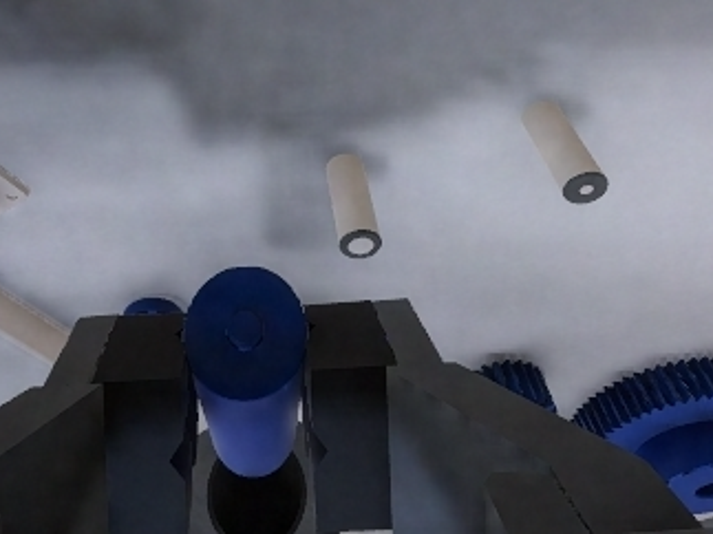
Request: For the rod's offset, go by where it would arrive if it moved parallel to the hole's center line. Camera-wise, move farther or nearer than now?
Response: Nearer
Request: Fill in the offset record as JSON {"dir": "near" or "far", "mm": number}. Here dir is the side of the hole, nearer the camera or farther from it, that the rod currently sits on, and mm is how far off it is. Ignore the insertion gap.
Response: {"dir": "far", "mm": 4.0}
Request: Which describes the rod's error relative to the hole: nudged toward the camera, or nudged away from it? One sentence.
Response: It's nudged away from the camera.
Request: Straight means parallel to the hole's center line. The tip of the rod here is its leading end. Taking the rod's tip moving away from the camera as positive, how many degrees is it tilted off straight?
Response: 14°
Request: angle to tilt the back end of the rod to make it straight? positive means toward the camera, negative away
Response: -14°
